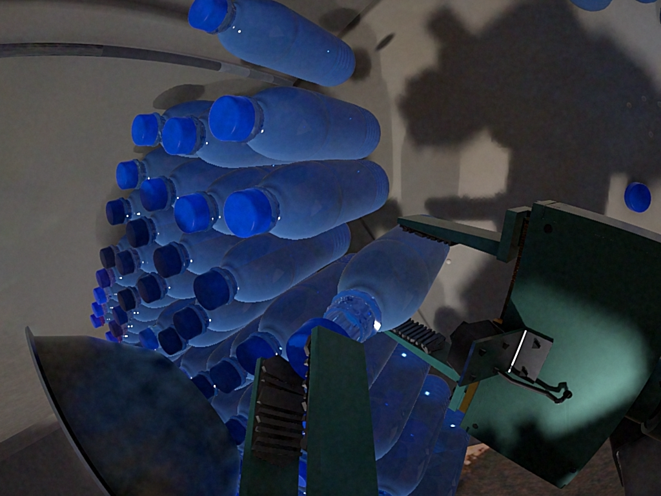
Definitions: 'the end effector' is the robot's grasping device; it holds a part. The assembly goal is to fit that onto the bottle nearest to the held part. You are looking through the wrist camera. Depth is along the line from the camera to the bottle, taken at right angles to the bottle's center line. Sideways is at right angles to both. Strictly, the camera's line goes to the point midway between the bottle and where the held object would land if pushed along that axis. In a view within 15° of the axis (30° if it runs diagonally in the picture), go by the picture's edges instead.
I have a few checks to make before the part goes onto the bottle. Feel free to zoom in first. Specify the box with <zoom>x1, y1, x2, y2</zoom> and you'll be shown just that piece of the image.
<zoom>270, 250, 410, 390</zoom>
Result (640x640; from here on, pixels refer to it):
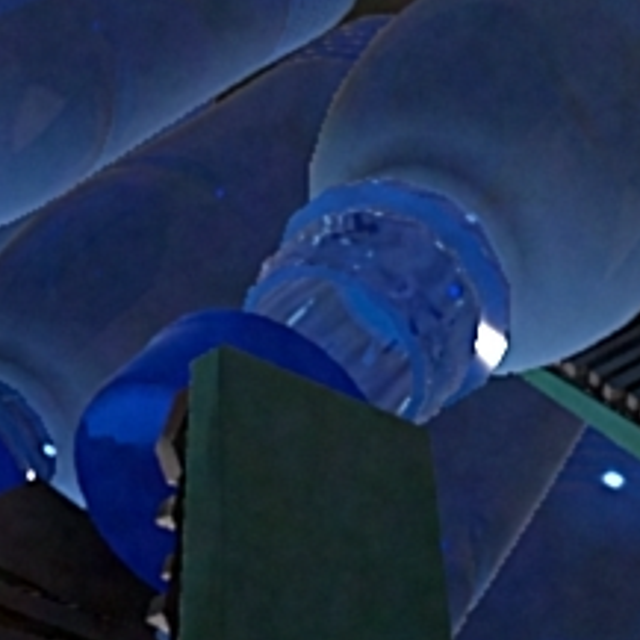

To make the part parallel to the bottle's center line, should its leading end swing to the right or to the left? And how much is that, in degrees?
0°

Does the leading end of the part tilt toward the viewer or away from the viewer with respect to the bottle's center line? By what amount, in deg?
Toward, 1°

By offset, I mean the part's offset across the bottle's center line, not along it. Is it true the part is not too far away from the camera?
Yes

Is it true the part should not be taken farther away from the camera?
No
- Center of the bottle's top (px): (328, 359)
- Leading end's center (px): (259, 435)
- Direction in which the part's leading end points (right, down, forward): [0.49, -0.27, 0.83]

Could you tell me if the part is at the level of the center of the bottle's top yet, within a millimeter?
No
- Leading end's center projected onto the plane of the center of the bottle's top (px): (348, 345)
